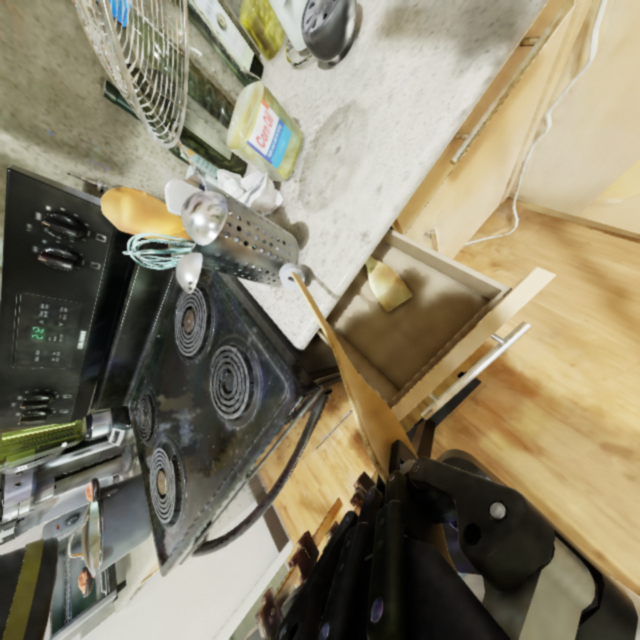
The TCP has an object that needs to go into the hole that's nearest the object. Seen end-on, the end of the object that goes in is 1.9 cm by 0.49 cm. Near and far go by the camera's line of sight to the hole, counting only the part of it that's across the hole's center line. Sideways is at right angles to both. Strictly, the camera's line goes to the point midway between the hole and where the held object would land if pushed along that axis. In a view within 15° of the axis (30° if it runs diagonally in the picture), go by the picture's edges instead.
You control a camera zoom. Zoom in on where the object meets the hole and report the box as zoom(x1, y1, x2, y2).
zoom(250, 230, 350, 330)
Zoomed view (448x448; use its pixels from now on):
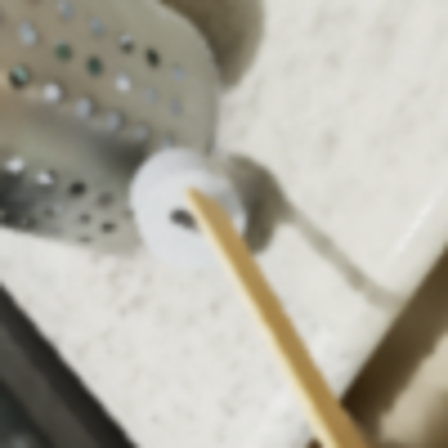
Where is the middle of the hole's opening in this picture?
(193, 223)
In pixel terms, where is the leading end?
(200, 196)
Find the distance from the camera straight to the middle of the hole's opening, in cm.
33.9 cm
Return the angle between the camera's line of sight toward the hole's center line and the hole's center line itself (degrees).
24 deg
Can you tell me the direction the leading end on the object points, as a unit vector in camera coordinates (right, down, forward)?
[-0.35, -0.66, 0.67]
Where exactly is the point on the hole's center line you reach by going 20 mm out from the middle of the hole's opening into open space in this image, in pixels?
(203, 244)
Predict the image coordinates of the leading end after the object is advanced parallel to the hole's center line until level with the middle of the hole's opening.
(196, 188)
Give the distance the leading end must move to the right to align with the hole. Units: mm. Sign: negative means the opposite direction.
-7
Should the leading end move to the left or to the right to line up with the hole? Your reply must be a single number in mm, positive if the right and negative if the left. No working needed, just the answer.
-7
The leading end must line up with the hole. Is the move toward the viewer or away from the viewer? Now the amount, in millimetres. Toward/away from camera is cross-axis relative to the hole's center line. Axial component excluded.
Away, 12 mm
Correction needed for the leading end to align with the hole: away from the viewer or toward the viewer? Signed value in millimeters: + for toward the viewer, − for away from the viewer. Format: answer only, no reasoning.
-12
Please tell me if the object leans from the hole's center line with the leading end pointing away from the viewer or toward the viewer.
Toward
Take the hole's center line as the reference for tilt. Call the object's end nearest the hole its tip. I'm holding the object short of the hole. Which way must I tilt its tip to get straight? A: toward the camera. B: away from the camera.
B
